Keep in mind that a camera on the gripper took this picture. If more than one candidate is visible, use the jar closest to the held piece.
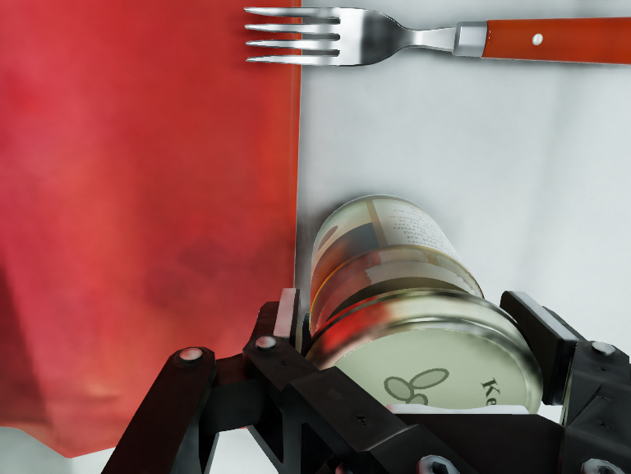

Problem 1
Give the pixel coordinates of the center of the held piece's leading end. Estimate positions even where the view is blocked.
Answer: (411, 381)

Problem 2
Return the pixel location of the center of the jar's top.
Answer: (406, 357)

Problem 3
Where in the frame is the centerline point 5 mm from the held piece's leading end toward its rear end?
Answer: (414, 394)

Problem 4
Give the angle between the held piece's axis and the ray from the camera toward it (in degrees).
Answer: 49.3 deg

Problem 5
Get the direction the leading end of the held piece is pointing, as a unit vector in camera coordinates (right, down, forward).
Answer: [0.00, -0.49, 0.87]

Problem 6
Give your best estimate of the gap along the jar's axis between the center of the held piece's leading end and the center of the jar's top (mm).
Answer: 19.5 mm

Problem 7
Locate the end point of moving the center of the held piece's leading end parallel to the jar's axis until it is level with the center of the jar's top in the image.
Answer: (401, 343)

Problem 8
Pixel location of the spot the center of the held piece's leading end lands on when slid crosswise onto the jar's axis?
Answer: (417, 395)

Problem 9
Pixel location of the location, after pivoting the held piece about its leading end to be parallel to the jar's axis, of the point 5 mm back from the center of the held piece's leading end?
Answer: (414, 392)

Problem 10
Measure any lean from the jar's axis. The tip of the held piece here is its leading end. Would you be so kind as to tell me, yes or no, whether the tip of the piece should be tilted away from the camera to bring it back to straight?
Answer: Yes

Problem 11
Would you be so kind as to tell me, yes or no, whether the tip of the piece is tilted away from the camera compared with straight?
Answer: No

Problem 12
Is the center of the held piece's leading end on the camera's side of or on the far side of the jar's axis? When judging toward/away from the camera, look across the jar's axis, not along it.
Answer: camera's side

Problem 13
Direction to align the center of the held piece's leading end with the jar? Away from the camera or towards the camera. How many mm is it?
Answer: away, 6.3 mm
